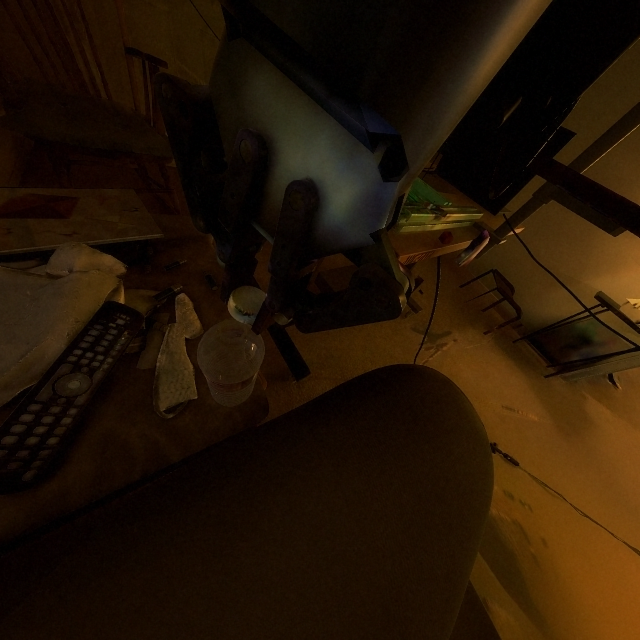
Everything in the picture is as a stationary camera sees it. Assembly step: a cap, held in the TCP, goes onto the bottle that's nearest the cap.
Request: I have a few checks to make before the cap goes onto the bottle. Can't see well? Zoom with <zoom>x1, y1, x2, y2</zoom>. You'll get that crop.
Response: <zoom>190, 250, 300, 360</zoom>
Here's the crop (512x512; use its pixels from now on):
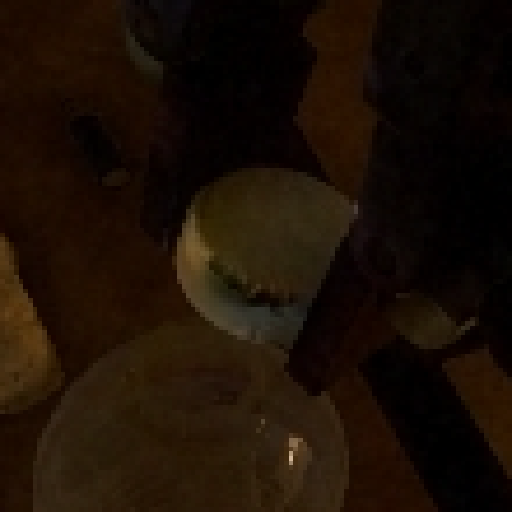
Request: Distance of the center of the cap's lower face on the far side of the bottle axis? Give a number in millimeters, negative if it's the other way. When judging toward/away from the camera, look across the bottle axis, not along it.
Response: -2.3
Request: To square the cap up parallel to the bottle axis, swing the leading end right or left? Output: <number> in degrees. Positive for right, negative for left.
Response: +11
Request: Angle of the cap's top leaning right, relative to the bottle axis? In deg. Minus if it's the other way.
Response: +11
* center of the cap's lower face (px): (272, 272)
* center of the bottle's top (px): (200, 365)
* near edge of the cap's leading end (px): (270, 347)
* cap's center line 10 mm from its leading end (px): (288, 235)
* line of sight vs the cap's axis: 39°
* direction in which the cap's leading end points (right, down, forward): [-0.51, 0.54, 0.67]
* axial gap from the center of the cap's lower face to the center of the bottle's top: 34.3 mm
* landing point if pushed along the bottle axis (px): (261, 377)
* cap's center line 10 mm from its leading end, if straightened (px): (276, 234)
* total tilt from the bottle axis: 11°
